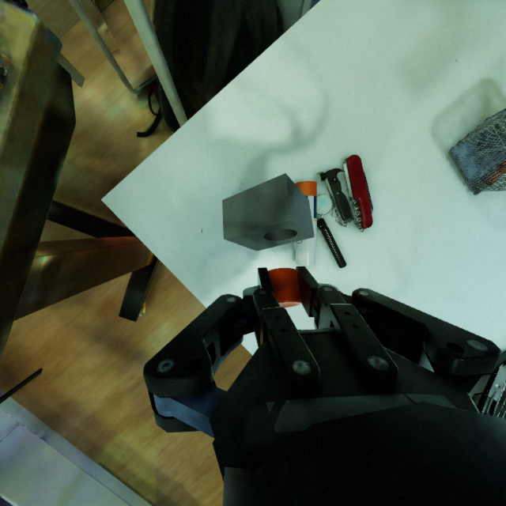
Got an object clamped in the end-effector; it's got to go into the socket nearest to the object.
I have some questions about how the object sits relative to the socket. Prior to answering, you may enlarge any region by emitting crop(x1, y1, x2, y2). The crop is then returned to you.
crop(220, 210, 340, 330)
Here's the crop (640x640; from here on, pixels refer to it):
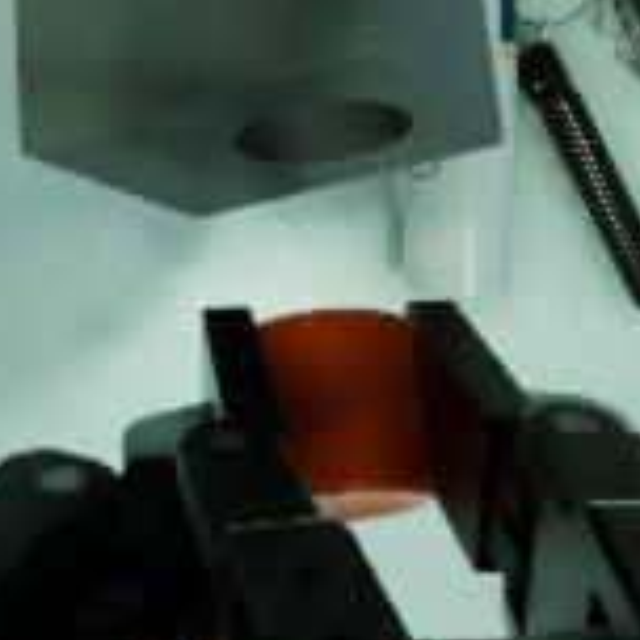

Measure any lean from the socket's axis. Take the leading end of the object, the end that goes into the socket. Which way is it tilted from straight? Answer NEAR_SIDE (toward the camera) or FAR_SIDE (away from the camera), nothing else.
FAR_SIDE

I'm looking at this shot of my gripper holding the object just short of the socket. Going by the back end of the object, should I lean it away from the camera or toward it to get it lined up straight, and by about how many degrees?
Away from the camera, 8.2°

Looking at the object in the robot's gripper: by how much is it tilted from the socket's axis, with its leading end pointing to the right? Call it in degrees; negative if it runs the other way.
-0.8

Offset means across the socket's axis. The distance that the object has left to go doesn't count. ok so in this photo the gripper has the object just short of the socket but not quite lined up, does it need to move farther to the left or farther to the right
farther to the right

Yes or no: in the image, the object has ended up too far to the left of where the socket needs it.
Yes

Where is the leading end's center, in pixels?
(321, 338)

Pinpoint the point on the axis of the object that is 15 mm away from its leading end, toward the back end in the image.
(333, 437)

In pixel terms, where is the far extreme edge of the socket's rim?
(324, 161)

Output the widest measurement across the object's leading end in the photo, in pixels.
182 px

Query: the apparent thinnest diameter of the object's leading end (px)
55 px

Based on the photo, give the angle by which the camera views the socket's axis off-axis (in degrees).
70.8 degrees

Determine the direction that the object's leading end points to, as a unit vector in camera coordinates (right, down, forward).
[-0.06, -0.92, 0.40]

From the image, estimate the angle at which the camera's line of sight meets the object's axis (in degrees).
72.5 degrees

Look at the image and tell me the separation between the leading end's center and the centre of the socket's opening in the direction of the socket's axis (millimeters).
32 mm

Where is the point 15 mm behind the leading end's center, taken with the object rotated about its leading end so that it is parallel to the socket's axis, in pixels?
(332, 439)

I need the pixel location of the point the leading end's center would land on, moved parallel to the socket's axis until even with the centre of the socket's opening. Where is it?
(300, 136)
